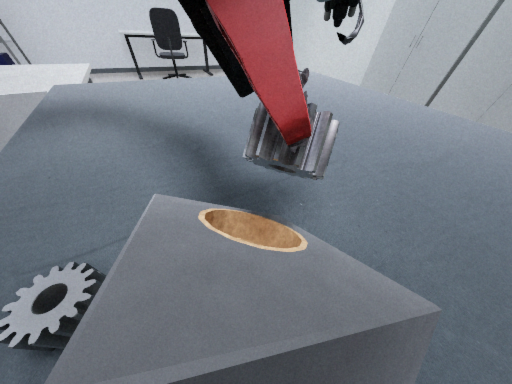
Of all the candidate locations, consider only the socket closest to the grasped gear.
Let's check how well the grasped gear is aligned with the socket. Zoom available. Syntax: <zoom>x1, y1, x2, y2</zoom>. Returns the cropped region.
<zoom>160, 80, 370, 290</zoom>
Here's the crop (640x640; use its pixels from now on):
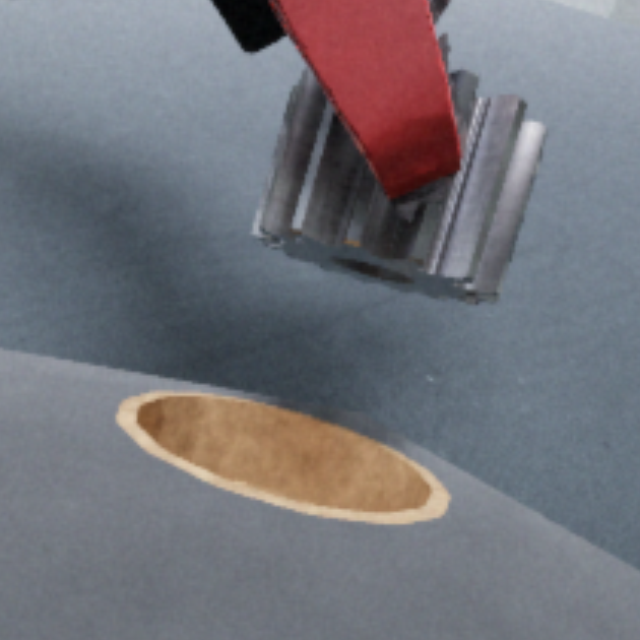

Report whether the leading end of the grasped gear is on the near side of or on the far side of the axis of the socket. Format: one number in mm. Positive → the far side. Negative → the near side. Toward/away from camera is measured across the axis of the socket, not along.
+13.5

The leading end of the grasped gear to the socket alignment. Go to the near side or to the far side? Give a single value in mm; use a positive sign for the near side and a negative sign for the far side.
+13.5

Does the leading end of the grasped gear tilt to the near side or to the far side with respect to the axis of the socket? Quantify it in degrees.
2° to the near side

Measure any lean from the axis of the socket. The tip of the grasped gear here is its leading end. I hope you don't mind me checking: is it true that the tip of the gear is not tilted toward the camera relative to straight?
No
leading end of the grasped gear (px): x=370, y=270
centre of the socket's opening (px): x=285, y=442
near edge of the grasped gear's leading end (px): x=381, y=251
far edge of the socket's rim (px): x=297, y=414
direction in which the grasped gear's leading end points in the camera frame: [-0.28, 0.96, 0.04]
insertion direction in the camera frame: [-0.26, 0.96, 0.07]

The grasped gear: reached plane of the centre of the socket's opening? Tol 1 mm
no
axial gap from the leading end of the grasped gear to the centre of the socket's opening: 29.2 mm
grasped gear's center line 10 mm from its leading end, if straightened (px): x=387, y=213
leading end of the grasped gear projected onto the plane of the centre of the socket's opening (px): x=325, y=433
